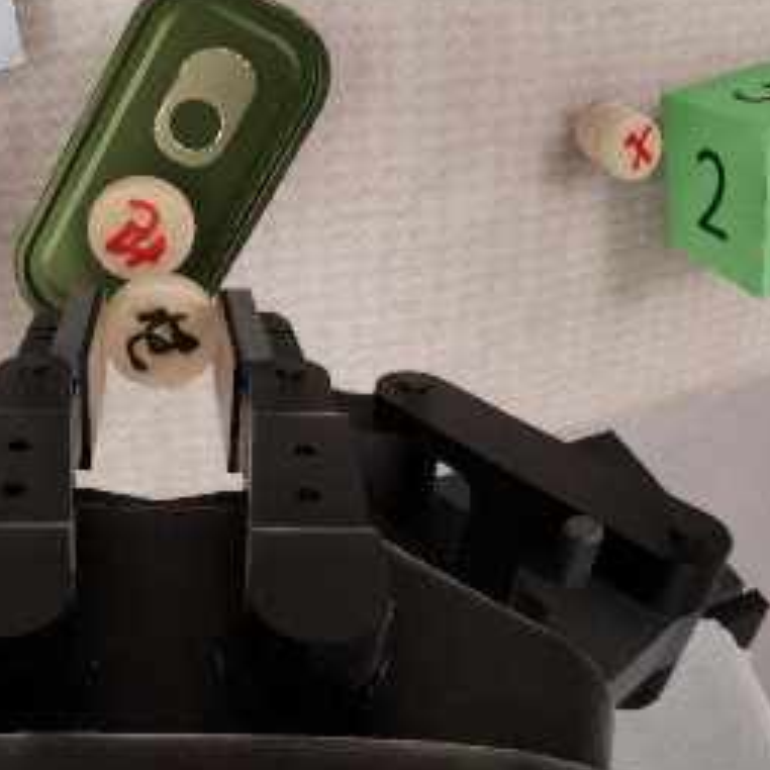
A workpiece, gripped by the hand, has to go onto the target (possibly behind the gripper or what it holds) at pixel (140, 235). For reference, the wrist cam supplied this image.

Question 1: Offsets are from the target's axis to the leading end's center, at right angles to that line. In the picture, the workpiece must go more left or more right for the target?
More left
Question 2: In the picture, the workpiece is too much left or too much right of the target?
Too much right
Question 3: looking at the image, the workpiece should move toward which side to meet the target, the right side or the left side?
the left side
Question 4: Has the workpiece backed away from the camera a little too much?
Yes
